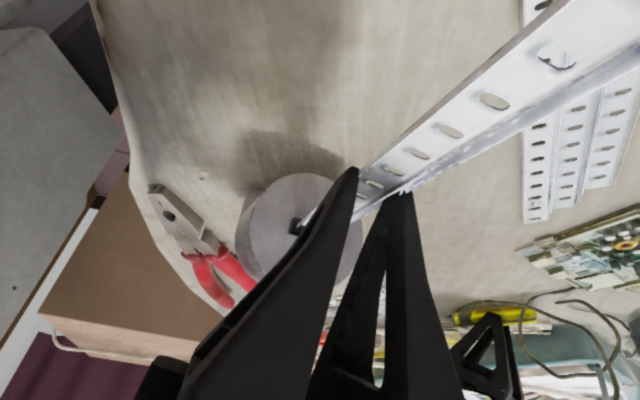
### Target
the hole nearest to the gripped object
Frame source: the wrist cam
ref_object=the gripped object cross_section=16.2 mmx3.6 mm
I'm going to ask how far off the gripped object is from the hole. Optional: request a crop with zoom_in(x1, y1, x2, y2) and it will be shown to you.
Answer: zoom_in(240, 190, 340, 290)
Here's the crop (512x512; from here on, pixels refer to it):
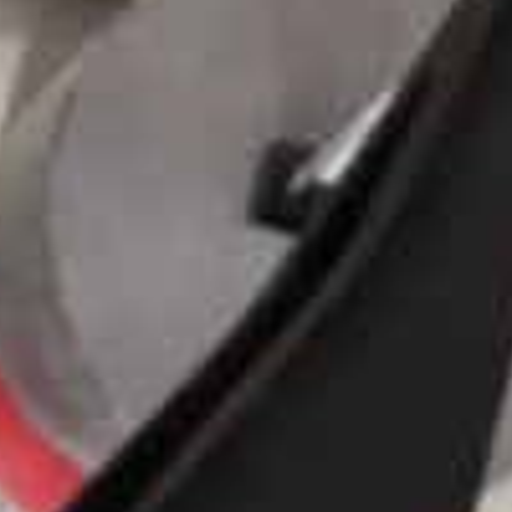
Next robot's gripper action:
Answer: Swing the gripped object's back end 5.4° toward the bottom of the picture, pivoting on its leading end. Roll it 4.3° anticlockwise, as seen from its back end. Then slide it straight in.
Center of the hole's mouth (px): [357, 211]
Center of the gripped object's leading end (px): [361, 208]
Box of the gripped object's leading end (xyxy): [287, 166, 433, 250]
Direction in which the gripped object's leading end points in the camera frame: [-0.30, 0.27, 0.91]
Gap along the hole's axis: 0.0009 m
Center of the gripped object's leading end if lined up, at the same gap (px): [360, 210]
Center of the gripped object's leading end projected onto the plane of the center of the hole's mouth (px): [358, 209]
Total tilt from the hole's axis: 5.6°
